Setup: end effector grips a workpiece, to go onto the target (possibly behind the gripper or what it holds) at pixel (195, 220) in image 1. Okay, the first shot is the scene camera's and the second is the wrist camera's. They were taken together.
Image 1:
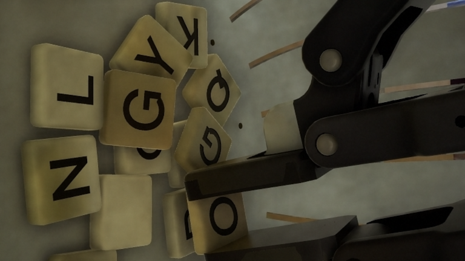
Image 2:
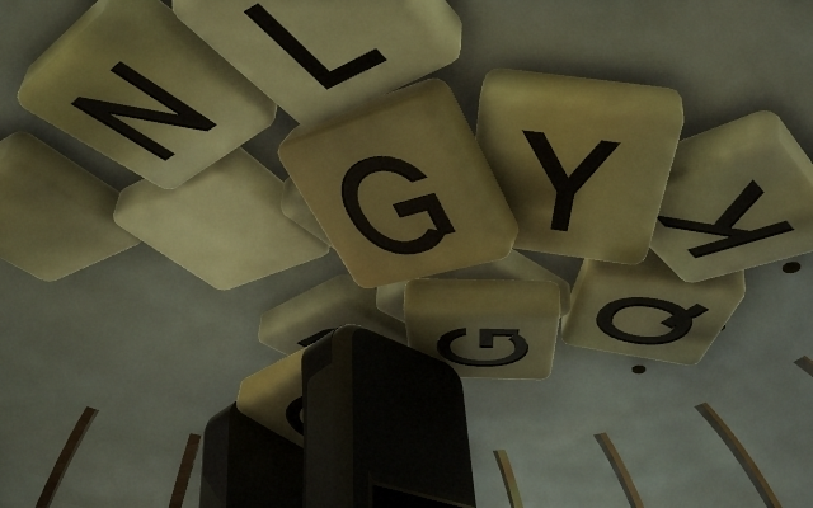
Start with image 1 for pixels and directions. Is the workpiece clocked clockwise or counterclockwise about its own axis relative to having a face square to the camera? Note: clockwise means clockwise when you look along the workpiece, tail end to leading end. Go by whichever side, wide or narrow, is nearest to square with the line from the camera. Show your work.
Across its leading end, its midline runs from [207, 184] to [218, 249]
Square to the camera, that would run from [209, 184] to [216, 249]
So it's rolled about 4° counterclockwise
So: Counterclockwise
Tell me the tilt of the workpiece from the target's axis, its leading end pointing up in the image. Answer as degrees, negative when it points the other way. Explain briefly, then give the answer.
Leading end at [212, 216]
10 mm back along its center line: [238, 213]
If it were straight, that would be at [242, 217]
The difference has a component of 3.8 px up in the image
At about 3.64 px/mm, that's 3.8 / 3.64 = 1.0 mm
Its tail end leans asin(1.0 / 10) = 6° that way, so its leading end points down in the image
So: -6
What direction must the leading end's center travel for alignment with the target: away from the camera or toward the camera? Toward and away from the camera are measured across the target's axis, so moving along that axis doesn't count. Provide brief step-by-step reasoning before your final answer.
Image 1: leading end at [212, 216], target at [195, 220]
Image 2: leading end at [336, 391], target at [346, 347]
Let g be the gap along the axis, d the offset away from image 1's camera, and s the offset downward in image 1
s ≈ -1.2 mm
In image 1 it looks 4.9 mm out along the axis: 0.81 g + 0.59 d = 4.9
In image 2 it looks -0.6 mm across the axis (right is positive): 0.59 d - 0.81 s = -0.6
Solving: g = 8.0 mm, d = -2.7 mm
So: Away
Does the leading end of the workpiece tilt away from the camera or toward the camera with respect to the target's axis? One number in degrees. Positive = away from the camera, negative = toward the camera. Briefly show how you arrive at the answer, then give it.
If it were straight, the workpiece would be seen about 55° from end-on
It's seen about 45° from end-on
Its tail end leans 55 - 45 = 10° toward the camera, so its leading end points away from the camera
So: 10
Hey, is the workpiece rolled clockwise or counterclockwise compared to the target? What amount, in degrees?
Clockwise, 4°
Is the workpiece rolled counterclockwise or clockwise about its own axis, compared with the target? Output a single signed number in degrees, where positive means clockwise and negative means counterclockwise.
4
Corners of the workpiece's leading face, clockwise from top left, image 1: [184, 188], [229, 181], [239, 243], [194, 256]
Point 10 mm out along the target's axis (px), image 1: [223, 221]
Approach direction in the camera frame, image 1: [-0.84, 0.06, 0.54]
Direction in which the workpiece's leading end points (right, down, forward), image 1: [-0.73, 0.19, 0.66]
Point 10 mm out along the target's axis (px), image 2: [338, 413]
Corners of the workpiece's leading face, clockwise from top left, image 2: [236, 380], [341, 325], [435, 402], [332, 446]
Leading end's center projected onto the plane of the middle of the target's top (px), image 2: [342, 337]
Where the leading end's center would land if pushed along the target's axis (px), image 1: [190, 216]
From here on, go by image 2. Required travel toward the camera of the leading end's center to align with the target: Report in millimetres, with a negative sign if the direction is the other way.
-2.8
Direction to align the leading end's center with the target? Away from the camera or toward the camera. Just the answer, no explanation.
Away
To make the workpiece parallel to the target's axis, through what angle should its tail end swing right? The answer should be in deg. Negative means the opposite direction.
1
